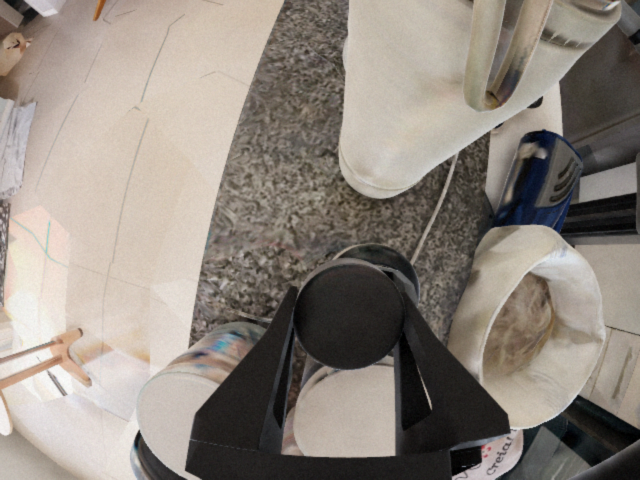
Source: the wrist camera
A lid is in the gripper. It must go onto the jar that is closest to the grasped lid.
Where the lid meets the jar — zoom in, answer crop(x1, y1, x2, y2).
crop(220, 160, 480, 420)
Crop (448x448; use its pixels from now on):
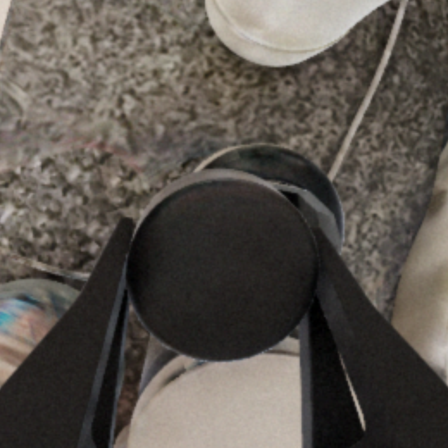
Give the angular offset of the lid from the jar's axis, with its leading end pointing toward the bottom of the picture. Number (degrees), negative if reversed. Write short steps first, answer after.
Leading end at (218, 253)
20 mm back along its center line: (225, 277)
If it were straight, that would be at (224, 270)
The difference has a component of 7.5 px toward the bottom of the picture
At about 4.13 px/mm, that's 7.5 / 4.13 = 1.8 mm
Its back end leans asin(1.8 / 20) = 5° that way, so its leading end points toward the top of the picture
=> -5
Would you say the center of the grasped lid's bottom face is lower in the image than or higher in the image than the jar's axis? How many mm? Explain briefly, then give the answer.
Leading end at (218, 253), jar at (278, 251)
Gap along the axis ≈ 17.8 mm
Pushed straight on, it lands at (214, 241)
Its miss has a component of 10.3 px toward the top of the picture
Scale that way ≈ 3.2 px/mm
Offset = 10.3 / 3.2 = 3.2 mm
=> 3.2 mm higher
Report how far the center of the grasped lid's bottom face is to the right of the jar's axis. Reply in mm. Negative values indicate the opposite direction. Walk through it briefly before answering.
Leading end at (218, 253), jar at (278, 251)
Gap along the axis ≈ 17.8 mm
Pushed straight on, it lands at (214, 241)
Its miss has a component of 64.6 px to the left
Scale that way ≈ 3.24 px/mm
Offset = 64.6 / 3.24 = 19.9 mm
=> -19.9
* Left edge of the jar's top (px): (212, 252)
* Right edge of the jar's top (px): (341, 248)
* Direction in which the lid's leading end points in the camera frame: [0.00, -0.07, 1.00]
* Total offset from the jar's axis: 20.2 mm
